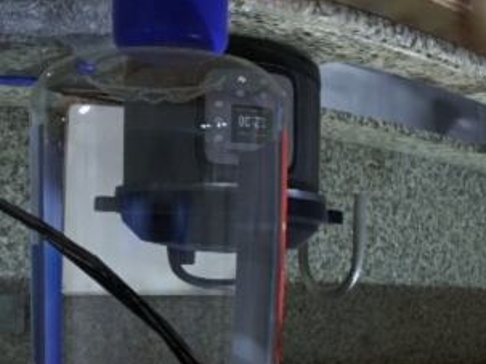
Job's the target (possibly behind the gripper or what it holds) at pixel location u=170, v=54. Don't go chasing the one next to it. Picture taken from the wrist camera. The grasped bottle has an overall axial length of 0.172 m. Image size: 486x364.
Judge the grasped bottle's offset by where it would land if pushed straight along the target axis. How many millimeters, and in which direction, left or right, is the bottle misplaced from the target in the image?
4 mm, left
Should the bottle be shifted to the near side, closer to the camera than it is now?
No
